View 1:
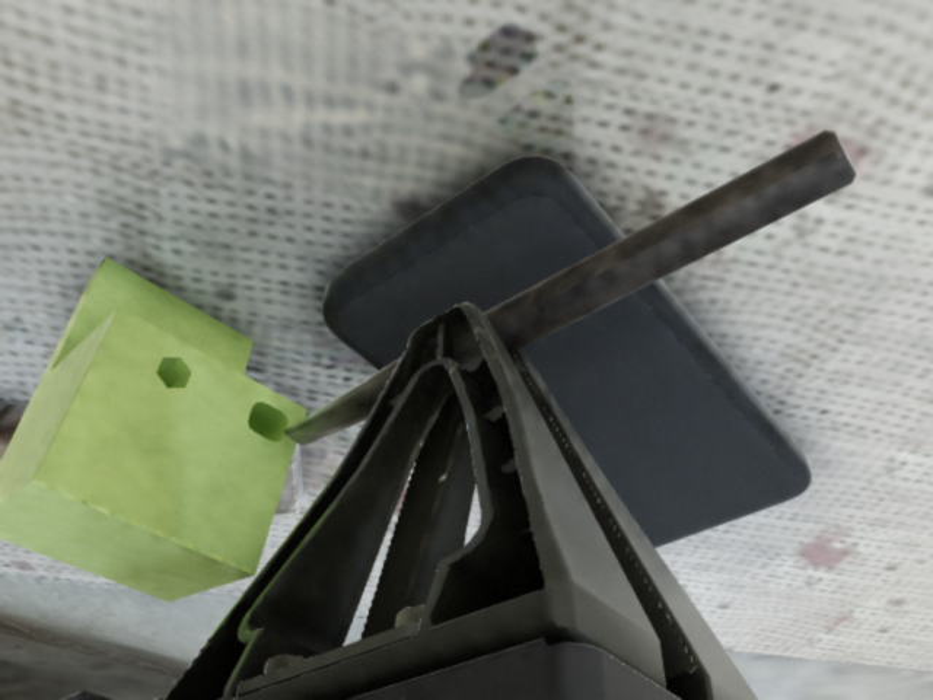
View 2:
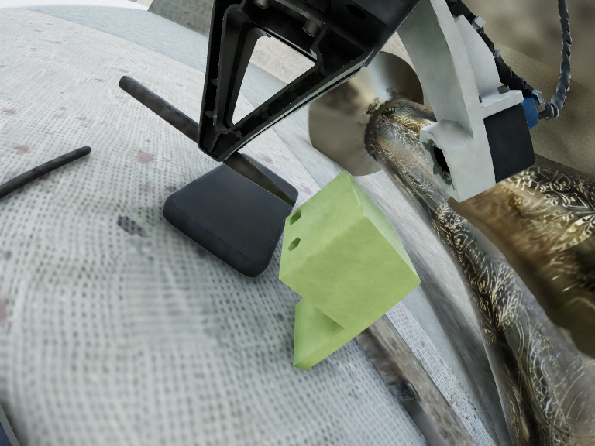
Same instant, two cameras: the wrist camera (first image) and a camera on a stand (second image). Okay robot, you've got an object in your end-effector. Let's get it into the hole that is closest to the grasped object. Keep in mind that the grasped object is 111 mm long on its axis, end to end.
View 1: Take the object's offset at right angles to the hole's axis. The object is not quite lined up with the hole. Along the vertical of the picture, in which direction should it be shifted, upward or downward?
Upward
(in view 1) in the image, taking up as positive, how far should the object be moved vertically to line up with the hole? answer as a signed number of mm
+5.3 mm
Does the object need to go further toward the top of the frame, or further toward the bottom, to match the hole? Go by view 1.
Further toward the top
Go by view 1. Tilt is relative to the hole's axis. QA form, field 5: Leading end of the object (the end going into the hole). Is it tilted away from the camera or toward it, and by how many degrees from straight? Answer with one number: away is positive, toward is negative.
-14°
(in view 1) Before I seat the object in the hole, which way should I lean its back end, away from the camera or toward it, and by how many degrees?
Toward the camera, by 14 degrees.
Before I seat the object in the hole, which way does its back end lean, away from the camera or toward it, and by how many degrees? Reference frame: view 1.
Away from the camera, by 14 degrees.
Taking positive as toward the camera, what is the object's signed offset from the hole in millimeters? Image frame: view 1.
-1.4 mm
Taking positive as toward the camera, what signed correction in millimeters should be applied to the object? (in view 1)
+1.4 mm
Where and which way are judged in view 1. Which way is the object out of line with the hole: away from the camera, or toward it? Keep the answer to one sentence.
It is out of line away from the camera.
